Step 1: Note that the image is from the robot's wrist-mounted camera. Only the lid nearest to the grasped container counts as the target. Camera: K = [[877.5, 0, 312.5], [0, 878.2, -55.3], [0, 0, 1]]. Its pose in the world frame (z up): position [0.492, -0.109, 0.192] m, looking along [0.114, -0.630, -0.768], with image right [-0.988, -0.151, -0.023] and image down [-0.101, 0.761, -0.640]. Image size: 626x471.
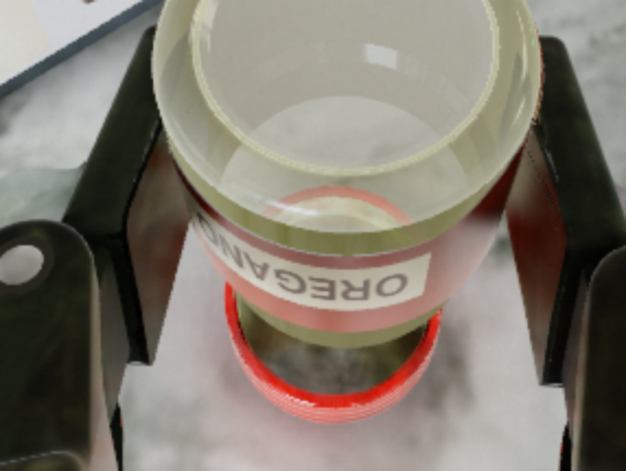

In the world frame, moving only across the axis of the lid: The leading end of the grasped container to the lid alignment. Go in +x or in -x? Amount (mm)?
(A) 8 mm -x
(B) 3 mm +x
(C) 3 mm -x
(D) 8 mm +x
B
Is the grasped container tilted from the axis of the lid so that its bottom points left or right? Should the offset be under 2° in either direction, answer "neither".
neither
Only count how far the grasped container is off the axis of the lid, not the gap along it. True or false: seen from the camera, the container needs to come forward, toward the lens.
False
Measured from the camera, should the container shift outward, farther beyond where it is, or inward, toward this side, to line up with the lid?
Outward
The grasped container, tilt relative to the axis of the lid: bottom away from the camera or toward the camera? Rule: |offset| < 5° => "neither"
neither
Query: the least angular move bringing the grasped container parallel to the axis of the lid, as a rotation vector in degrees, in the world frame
[0, 0, 0]
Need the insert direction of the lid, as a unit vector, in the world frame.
[0.00, 0.00, -1.00]
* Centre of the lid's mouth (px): (333, 286)
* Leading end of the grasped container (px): (344, 210)
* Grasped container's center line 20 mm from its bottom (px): (344, 149)
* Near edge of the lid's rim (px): (333, 398)
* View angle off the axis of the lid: 19°
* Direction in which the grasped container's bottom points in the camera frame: [0.03, 0.64, 0.76]
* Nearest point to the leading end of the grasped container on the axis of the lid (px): (331, 181)
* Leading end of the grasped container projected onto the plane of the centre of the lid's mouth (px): (343, 311)
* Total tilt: 0°
